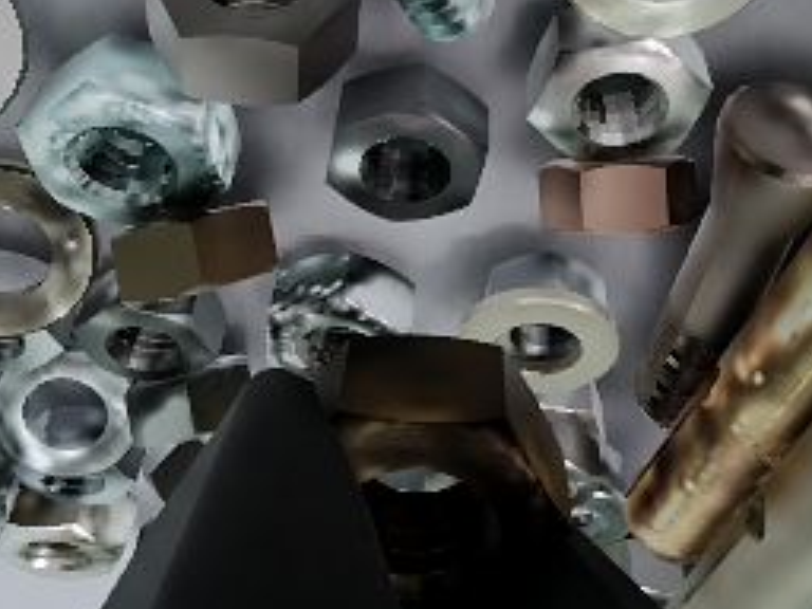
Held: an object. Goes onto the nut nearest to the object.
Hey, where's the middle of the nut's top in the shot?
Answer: [405, 170]
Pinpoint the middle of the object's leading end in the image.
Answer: [419, 434]
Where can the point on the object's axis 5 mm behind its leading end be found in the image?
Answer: [416, 501]
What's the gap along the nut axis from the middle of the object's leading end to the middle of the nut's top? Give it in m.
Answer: 0.0244 m
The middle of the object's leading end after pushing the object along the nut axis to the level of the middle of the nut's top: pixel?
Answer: [436, 148]
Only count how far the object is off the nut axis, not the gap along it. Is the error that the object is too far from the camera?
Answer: No
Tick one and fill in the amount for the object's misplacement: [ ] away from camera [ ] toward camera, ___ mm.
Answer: Toward camera, 2.8 mm
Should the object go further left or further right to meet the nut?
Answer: left
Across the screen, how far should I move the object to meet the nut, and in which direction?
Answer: 2.4 mm to the left
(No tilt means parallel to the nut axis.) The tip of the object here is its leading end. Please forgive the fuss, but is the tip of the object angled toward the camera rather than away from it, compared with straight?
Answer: No
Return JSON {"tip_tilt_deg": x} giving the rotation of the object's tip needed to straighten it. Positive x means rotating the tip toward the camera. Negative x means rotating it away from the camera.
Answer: {"tip_tilt_deg": 18}
